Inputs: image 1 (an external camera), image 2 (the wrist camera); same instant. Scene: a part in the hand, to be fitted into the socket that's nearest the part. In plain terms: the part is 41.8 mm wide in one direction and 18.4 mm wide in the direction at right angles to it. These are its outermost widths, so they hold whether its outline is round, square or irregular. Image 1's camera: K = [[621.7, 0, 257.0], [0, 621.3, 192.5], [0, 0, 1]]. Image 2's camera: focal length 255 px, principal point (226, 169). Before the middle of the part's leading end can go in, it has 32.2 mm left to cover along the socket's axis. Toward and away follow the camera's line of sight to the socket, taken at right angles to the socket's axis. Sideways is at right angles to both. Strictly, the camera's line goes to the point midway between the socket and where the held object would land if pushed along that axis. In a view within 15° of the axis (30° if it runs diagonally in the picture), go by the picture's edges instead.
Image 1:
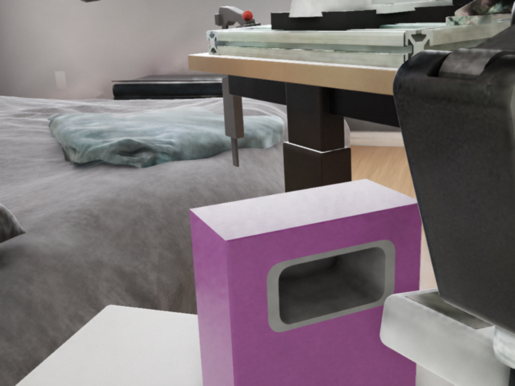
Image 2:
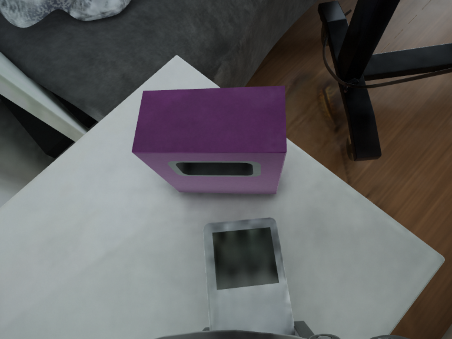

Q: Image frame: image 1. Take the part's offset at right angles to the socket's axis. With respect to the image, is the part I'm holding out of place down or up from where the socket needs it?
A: up

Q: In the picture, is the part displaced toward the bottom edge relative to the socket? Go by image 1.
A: No

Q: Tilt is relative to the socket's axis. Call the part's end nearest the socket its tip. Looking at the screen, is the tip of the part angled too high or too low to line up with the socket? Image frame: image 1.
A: Too low

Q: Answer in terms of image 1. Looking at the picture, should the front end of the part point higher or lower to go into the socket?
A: higher

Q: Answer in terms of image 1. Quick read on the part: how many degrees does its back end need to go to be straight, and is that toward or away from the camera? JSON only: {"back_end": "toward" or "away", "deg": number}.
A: {"back_end": "toward", "deg": 6}

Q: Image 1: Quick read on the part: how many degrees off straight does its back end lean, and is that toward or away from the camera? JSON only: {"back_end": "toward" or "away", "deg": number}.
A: {"back_end": "away", "deg": 6}

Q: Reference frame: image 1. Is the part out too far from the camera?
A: Yes

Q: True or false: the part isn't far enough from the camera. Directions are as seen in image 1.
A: False

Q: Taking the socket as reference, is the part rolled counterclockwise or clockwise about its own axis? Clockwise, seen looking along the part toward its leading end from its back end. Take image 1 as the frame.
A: clockwise
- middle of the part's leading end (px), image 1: (420, 310)
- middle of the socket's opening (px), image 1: (334, 284)
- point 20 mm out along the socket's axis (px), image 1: (362, 305)
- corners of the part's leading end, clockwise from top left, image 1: (382, 294), (461, 283), (453, 325), (375, 340)
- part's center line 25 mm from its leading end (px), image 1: (479, 338)
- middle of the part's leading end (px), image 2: (238, 221)
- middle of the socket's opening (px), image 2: (215, 169)
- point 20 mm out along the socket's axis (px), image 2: (213, 200)
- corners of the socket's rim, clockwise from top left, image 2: (173, 162), (252, 162), (253, 175), (184, 174)
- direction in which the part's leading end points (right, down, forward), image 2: [-0.10, -0.93, 0.36]
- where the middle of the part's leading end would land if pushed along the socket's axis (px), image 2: (240, 169)
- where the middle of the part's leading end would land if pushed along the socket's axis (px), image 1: (368, 276)

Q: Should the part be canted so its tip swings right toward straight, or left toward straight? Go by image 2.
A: Right
